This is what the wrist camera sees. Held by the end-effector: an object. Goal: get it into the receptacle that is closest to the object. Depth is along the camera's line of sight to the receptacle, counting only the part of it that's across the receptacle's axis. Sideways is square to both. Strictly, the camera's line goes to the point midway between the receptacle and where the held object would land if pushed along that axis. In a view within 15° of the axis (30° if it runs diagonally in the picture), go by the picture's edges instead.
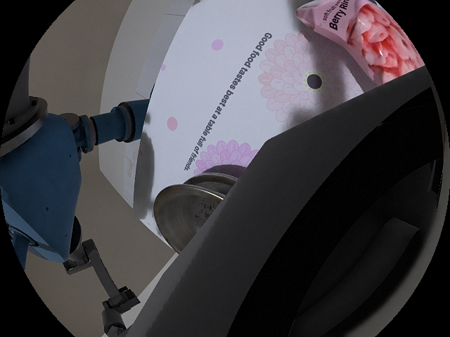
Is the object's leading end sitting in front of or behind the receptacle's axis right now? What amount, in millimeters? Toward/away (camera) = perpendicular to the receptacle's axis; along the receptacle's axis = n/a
Can't tell exactly from this view: somewhere between 16.0 mm in front and 5.0 mm in front. A closer look or another angle would help.
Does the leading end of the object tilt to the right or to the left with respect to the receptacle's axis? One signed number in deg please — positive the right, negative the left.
0
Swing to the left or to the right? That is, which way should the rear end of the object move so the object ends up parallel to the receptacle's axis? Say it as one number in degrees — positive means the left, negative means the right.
0
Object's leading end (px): [218, 220]
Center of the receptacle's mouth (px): [220, 224]
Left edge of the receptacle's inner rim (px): [181, 198]
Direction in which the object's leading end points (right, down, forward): [0.38, -0.38, 0.85]
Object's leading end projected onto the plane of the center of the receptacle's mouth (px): [218, 220]
